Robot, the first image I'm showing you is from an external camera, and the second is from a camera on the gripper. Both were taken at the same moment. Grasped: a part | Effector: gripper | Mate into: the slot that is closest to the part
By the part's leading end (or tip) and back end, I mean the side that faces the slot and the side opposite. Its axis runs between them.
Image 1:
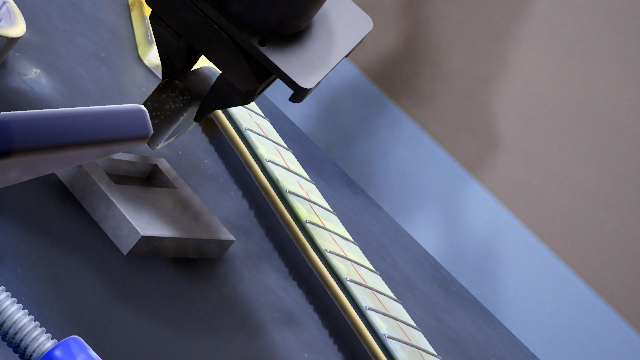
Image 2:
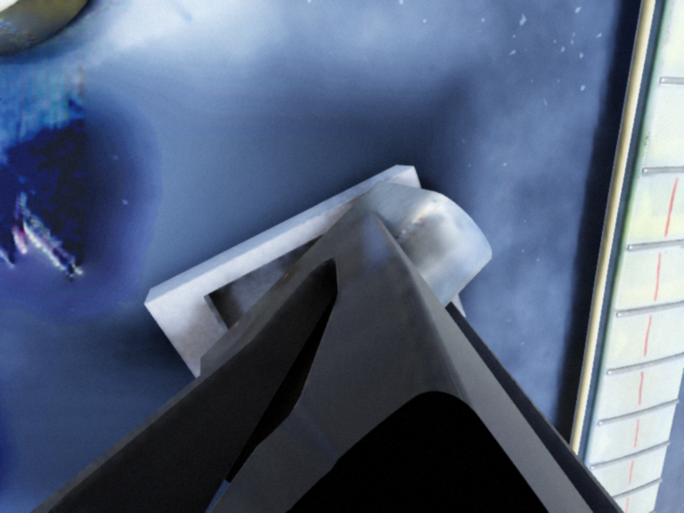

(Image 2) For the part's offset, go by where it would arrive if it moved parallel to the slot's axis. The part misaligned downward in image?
No
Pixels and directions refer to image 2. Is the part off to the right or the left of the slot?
It's off to the left.
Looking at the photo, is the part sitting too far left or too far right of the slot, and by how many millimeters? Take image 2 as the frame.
Too far left, 5 mm
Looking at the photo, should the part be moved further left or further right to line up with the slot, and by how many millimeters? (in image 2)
Further right, 5 mm
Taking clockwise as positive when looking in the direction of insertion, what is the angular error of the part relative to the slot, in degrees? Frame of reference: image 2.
-18.5°
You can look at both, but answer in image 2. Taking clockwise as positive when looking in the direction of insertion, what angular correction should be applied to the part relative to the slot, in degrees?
18.5°
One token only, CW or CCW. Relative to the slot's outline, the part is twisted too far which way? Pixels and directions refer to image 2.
CCW
